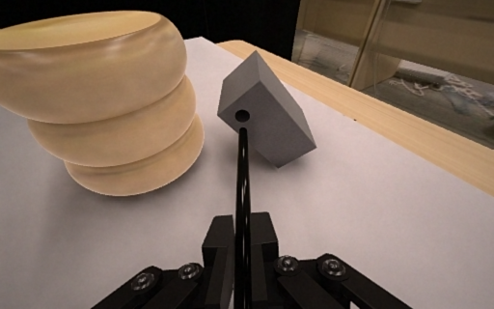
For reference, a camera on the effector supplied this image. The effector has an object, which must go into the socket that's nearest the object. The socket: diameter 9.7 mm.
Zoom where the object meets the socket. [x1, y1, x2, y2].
[200, 80, 300, 180]
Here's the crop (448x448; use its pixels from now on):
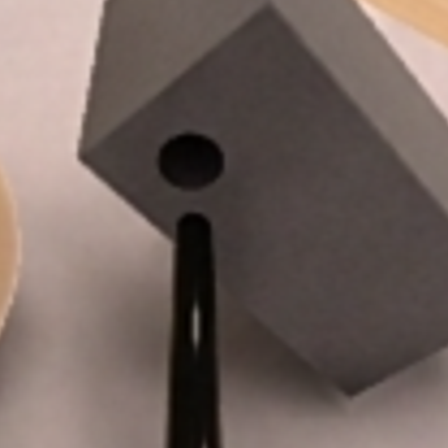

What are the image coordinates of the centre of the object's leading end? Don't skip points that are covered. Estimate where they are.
(193, 219)

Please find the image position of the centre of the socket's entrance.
(190, 162)

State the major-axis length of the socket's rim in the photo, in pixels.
68

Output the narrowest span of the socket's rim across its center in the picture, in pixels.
58

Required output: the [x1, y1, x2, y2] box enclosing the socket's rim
[156, 132, 224, 190]

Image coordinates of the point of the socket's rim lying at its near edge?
(190, 132)

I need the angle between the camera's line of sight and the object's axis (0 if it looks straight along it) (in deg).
36

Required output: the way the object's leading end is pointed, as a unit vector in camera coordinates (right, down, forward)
[-0.02, -0.69, 0.72]

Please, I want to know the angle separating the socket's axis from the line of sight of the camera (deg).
33

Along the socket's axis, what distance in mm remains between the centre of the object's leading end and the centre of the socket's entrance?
4 mm

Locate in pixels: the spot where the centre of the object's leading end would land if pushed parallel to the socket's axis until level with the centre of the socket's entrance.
(193, 203)

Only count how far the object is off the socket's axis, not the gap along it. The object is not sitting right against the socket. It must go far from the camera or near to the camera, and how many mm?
Near to the camera, by 7 mm.

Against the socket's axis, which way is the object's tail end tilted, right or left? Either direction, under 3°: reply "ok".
ok

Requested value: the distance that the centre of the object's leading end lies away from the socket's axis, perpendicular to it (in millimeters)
7
